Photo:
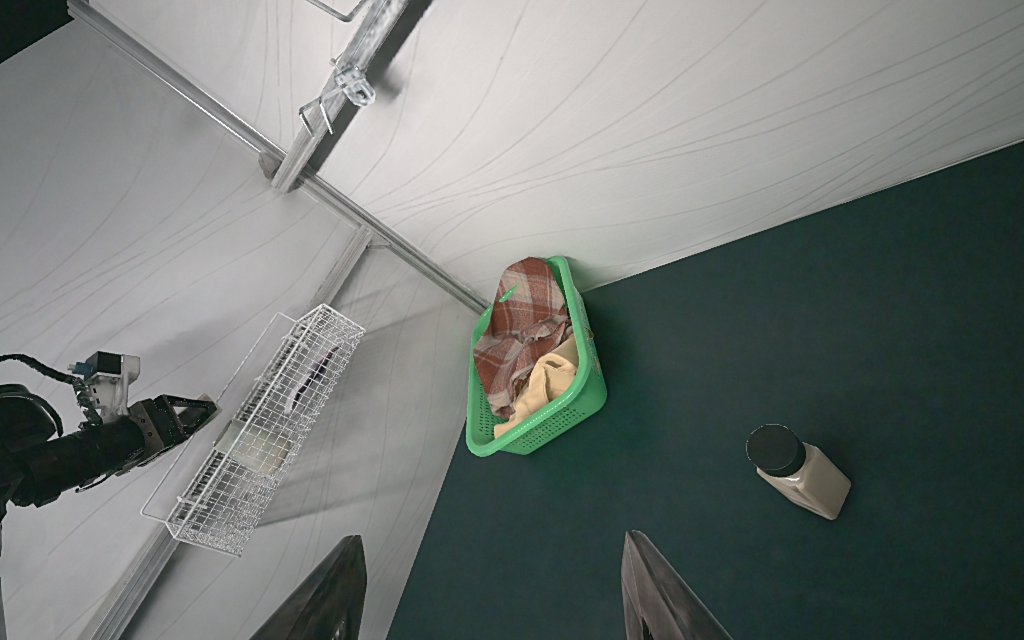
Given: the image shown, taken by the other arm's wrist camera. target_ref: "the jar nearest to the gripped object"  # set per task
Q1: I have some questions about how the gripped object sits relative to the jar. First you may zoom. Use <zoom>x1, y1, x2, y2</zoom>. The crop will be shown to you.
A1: <zoom>160, 380, 260, 480</zoom>
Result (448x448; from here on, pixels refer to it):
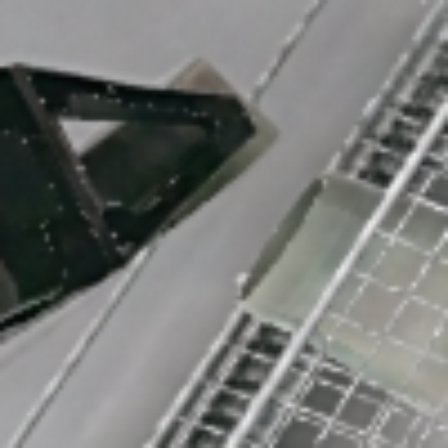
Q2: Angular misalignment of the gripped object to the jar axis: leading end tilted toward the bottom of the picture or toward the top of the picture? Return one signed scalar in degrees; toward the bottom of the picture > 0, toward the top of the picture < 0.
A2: +18
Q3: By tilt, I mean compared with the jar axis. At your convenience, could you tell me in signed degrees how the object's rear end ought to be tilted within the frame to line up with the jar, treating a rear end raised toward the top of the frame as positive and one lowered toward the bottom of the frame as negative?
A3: -18°
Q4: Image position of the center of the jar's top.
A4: [281, 236]
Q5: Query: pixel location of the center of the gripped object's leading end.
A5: [211, 187]
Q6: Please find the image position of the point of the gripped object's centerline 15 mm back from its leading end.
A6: [174, 154]
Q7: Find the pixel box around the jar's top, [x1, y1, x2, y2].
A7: [235, 169, 326, 305]
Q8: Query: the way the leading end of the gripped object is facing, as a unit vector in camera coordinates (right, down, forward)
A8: [0.55, 0.77, 0.34]
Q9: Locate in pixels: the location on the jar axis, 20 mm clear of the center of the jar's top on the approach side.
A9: [217, 210]
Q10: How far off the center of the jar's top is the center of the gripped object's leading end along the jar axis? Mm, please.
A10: 24.6 mm
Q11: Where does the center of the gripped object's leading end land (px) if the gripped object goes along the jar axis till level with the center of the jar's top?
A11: [288, 219]
